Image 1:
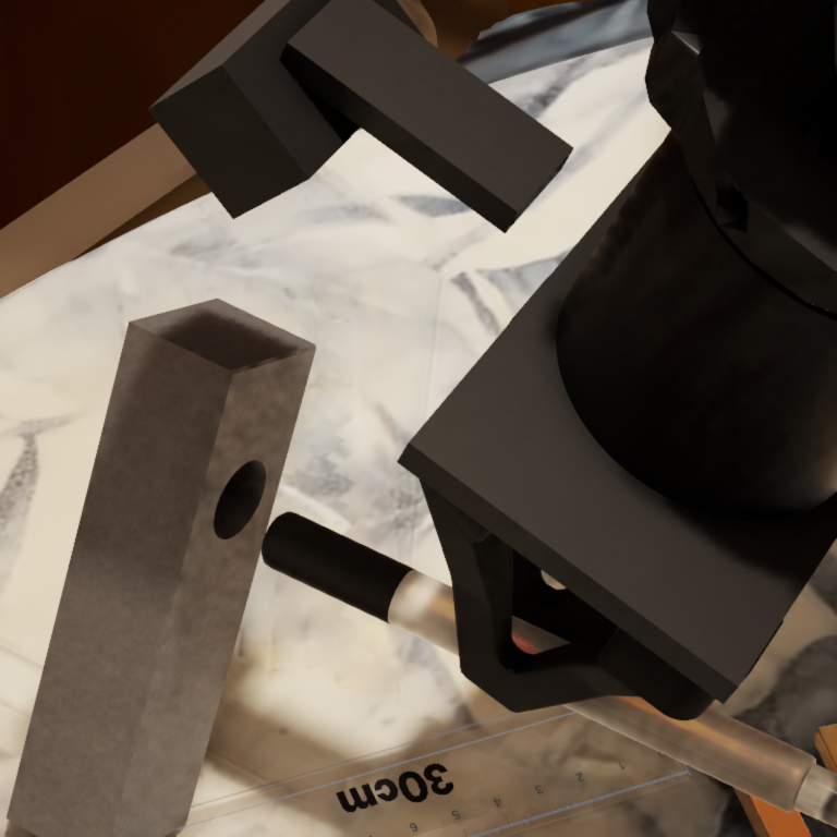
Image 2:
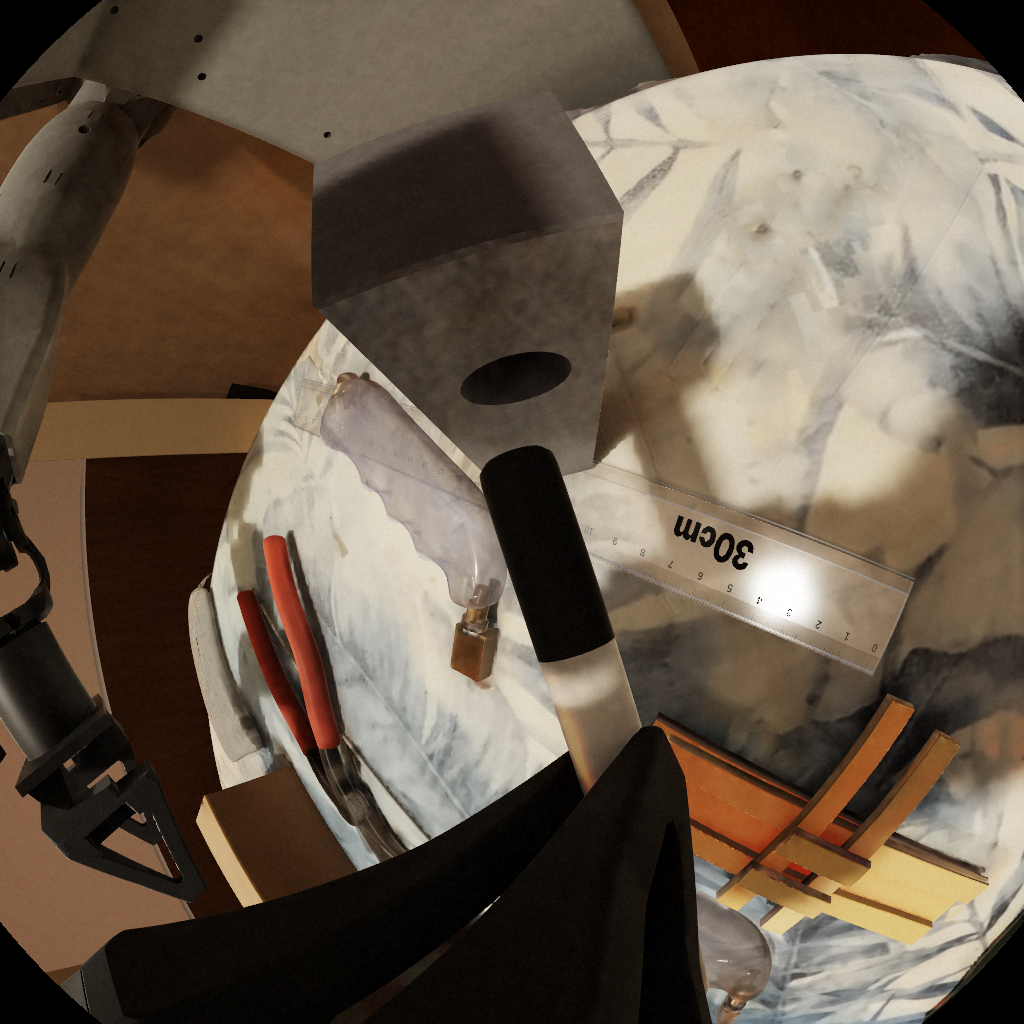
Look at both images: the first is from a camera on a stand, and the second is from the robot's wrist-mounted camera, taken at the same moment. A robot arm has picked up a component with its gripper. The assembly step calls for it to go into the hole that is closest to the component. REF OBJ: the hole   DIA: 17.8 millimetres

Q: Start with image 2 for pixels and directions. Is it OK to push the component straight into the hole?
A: Not yet. Tilt the component's tail end 5° left, pivoting on its leading end. Move the component 3.4 mm right and 2.3 mm to the near side. Then guide it straight in.
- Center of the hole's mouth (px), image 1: (240, 499)
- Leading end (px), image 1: (273, 535)
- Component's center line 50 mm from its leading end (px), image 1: (488, 636)
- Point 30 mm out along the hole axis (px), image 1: (359, 560)
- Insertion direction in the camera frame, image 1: [-0.83, -0.40, 0.40]
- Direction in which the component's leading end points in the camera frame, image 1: [-0.86, -0.39, 0.32]
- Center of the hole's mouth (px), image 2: (516, 380)
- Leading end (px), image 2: (513, 458)
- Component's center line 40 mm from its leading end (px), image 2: (594, 704)
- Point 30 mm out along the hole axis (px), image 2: (564, 570)
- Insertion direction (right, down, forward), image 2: [-0.23, -0.96, 0.15]
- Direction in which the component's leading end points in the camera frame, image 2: [-0.31, -0.94, 0.15]
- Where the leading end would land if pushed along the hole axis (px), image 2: (497, 391)
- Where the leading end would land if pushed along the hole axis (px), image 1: (228, 512)
